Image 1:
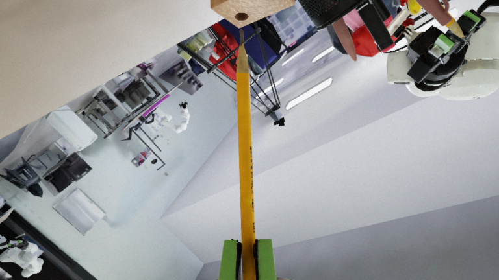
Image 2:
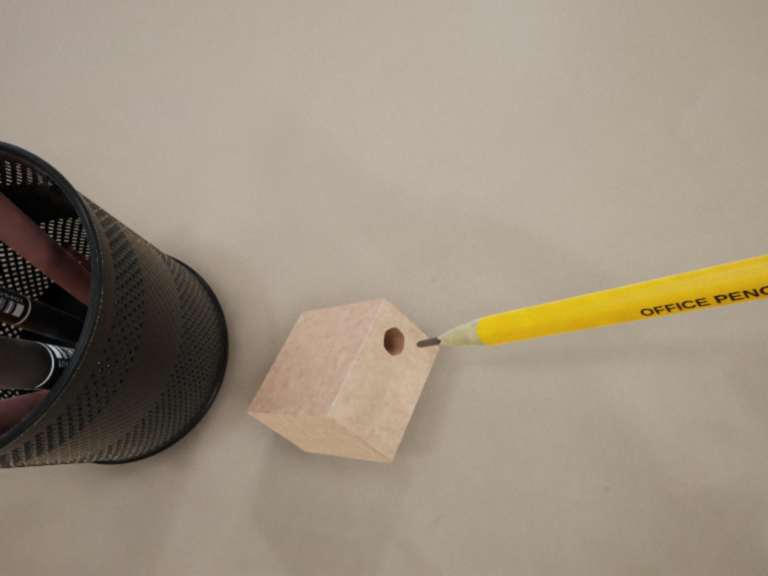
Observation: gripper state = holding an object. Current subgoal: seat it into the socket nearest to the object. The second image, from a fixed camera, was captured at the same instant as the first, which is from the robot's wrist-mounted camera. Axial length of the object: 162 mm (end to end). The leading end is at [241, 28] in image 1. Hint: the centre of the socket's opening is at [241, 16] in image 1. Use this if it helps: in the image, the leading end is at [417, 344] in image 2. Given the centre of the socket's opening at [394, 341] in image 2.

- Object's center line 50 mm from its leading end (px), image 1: [244, 116]
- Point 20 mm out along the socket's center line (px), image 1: [242, 49]
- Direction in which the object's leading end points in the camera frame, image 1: [-0.03, -1.00, 0.08]
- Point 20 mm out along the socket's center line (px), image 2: [444, 337]
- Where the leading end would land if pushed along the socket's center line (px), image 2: [396, 346]
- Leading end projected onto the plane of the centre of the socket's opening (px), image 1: [240, 15]
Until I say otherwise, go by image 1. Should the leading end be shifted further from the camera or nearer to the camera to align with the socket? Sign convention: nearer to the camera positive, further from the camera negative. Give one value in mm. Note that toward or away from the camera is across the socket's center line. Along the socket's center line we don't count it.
-2
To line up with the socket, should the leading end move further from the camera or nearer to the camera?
Further
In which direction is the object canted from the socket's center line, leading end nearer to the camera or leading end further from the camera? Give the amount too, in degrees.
Nearer, 5 degrees
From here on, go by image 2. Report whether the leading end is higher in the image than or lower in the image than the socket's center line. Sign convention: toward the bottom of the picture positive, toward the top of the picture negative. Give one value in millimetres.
1
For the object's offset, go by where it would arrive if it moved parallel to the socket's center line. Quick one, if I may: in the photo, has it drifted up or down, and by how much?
Down, 1 mm
